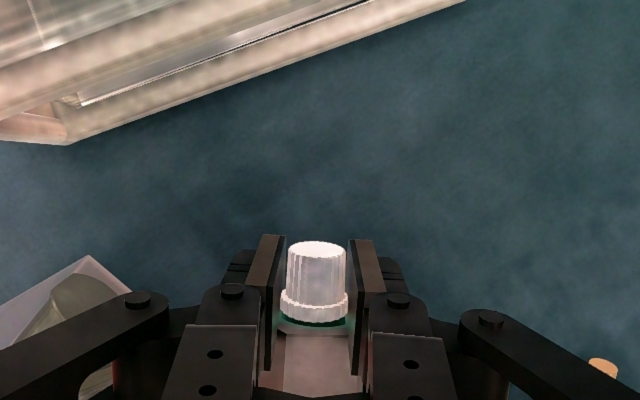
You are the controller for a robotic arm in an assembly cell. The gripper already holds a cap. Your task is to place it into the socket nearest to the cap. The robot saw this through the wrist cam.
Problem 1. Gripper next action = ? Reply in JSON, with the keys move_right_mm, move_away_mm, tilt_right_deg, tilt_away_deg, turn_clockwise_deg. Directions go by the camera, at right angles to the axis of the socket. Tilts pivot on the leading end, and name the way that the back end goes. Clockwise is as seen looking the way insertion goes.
{"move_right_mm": 0.6, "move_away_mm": 5.4, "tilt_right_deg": 1, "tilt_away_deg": 8, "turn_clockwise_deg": 0}
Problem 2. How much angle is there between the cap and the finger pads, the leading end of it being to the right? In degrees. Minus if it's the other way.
0
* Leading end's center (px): [314, 308]
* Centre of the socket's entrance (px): [315, 315]
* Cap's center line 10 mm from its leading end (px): [315, 274]
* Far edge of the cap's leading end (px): [314, 295]
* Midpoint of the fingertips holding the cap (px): [315, 277]
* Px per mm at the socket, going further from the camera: 1.0
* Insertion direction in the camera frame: [-0.07, 1.00, 0.07]
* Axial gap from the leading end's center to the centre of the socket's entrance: 4 mm
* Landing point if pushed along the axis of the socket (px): [313, 321]
